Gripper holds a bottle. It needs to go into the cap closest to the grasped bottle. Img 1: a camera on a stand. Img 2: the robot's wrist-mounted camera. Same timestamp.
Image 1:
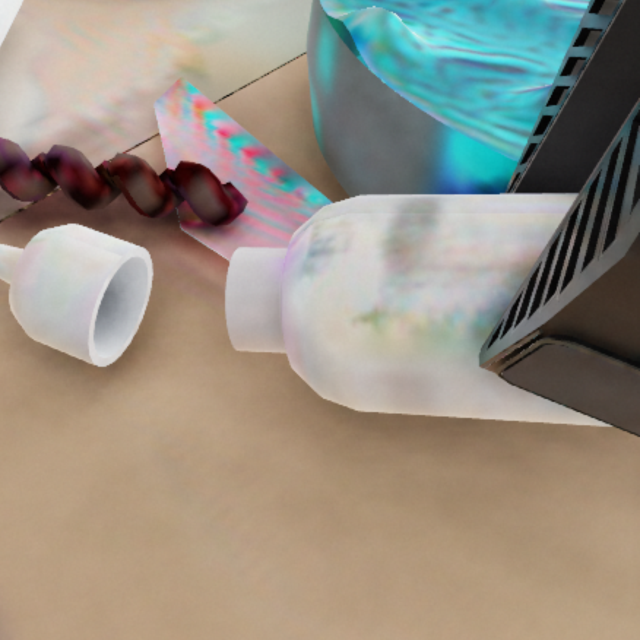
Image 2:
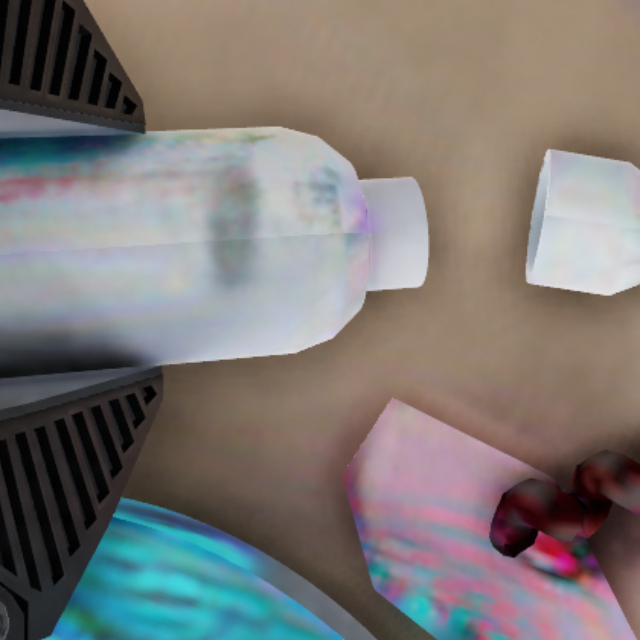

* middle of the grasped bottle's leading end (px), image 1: (239, 299)
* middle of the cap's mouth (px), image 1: (121, 307)
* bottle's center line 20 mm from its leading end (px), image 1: (375, 302)
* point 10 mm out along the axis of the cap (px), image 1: (178, 329)
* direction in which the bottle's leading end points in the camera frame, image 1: [-0.92, 0.01, 0.40]
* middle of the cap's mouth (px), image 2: (538, 216)
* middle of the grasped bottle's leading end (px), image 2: (414, 232)
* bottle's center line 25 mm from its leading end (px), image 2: (233, 243)
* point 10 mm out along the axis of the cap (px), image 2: (470, 205)
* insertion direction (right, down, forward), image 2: [0.98, 0.15, 0.15]
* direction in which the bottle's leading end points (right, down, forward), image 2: [0.93, -0.08, 0.36]
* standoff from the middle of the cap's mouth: 18 mm
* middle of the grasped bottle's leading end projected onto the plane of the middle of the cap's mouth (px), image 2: (536, 251)
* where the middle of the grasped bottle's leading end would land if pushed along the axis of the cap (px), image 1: (138, 262)
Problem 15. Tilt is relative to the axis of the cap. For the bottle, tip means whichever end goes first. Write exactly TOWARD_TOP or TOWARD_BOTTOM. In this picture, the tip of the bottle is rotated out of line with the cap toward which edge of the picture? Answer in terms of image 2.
TOWARD_TOP
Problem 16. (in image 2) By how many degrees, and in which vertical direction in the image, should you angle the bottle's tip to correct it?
12° down
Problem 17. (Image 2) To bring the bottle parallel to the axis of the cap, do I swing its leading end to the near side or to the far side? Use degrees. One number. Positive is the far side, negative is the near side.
-13
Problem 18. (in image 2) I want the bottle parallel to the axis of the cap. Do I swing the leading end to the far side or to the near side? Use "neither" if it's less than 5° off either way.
near side
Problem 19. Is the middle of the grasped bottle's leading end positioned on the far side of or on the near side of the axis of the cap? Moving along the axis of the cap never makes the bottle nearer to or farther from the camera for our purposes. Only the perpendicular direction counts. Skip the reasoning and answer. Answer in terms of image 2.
near side
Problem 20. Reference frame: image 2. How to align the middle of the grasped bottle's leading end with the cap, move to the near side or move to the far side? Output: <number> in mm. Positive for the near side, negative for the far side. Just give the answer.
-6
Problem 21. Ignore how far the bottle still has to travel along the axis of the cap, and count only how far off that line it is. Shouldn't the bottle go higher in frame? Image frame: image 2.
Yes
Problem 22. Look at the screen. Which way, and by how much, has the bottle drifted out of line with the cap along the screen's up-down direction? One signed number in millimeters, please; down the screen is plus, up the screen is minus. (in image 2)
+5 mm
